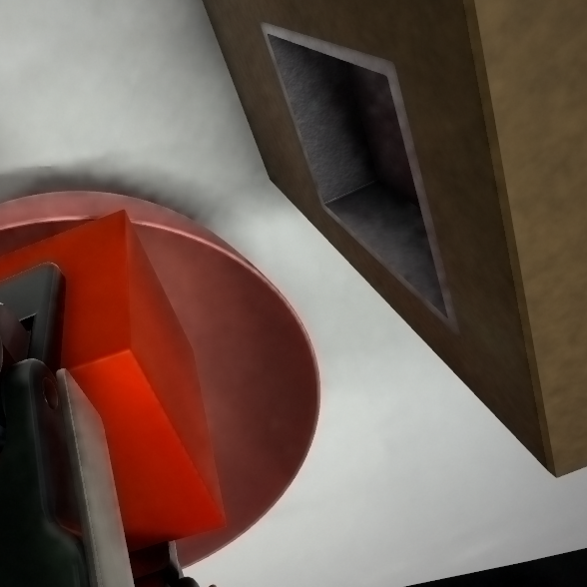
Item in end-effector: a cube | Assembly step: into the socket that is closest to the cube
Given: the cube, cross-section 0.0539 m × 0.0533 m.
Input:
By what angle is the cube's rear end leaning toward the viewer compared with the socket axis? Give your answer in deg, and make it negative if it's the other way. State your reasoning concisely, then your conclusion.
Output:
If it were straight, the cube would be seen about 97° from end-on
It's seen about 100° from end-on
Its rear end leans 100 - 97 = 3° away from the viewer, so its leading end points toward the viewer
So: -3
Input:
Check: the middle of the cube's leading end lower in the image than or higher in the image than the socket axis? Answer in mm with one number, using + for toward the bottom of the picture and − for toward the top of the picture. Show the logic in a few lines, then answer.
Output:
Leading end at (170, 350), socket at (346, 158)
Gap along the axis ≈ 56.0 mm
Pushed straight in, it lands at (390, 254)
Its miss has a component of 106.0 px toward the bottom of the picture
Scale that way ≈ 4.48 px/mm
Offset = 106.0 / 4.48 = 23.7 mm
So: 23.7
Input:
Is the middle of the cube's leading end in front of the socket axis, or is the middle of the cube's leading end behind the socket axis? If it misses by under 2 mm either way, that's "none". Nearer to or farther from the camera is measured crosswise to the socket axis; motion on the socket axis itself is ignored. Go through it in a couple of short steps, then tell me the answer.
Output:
Leading end at (170, 350), socket at (346, 158)
Gap along the axis ≈ 56.0 mm
Pushed straight in, it lands at (390, 254)
Its miss has a component of 9.4 px away from the viewer
Scale that way ≈ 1.38 px/mm
Offset = 9.4 / 1.38 = 6.8 mm
So: behind
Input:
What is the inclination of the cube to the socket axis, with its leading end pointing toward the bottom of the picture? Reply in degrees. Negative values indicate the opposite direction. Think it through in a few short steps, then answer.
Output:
Leading end at (170, 350)
20 mm back along its center line: (95, 374)
If it were straight, that would be at (96, 382)
The difference has a component of 6.6 px toward the top of the picture
At about 4.27 px/mm, that's 6.6 / 4.27 = 1.5 mm
Its rear end leans asin(1.5 / 20) = 4° that way, so its leading end points toward the bottom of the picture
So: 4
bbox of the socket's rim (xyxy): [266, 33, 448, 319]
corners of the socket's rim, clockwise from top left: (266, 33), (387, 75), (448, 319), (324, 204)
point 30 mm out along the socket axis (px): (226, 213)
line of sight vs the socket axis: 73°
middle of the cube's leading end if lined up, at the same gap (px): (126, 258)
